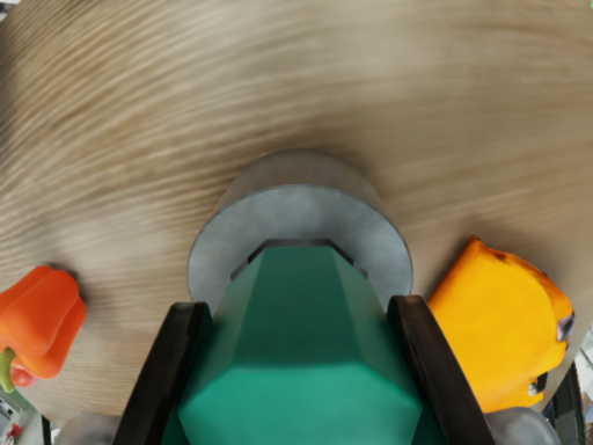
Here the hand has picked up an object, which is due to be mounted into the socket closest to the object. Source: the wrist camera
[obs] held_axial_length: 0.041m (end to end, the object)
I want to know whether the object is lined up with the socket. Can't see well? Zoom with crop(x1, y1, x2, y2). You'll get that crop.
crop(100, 95, 450, 445)
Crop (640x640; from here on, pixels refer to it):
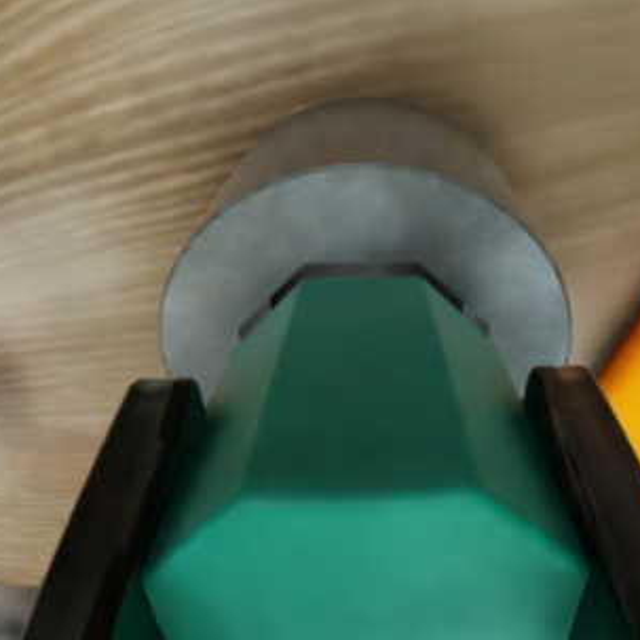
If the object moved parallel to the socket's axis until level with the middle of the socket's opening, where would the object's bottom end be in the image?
(365, 361)
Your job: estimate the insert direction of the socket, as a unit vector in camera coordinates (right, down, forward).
[0.02, -0.43, 0.90]
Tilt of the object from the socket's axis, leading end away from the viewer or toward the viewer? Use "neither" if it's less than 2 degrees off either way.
Away
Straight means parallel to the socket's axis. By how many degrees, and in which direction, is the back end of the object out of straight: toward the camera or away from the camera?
10.2°, toward the camera
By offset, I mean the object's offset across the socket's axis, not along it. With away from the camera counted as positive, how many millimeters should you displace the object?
2 mm
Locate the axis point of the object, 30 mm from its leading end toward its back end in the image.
(365, 561)
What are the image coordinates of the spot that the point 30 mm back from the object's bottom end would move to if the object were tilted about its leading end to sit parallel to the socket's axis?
(360, 589)
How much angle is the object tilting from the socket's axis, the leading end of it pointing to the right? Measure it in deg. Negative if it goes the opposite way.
-0.9
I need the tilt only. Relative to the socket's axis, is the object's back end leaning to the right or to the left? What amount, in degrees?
Right, 0.9 degrees
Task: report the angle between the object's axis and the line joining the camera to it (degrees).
32.6 degrees
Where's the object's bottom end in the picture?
(364, 398)
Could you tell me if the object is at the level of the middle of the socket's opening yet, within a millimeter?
No
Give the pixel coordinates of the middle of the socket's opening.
(364, 369)
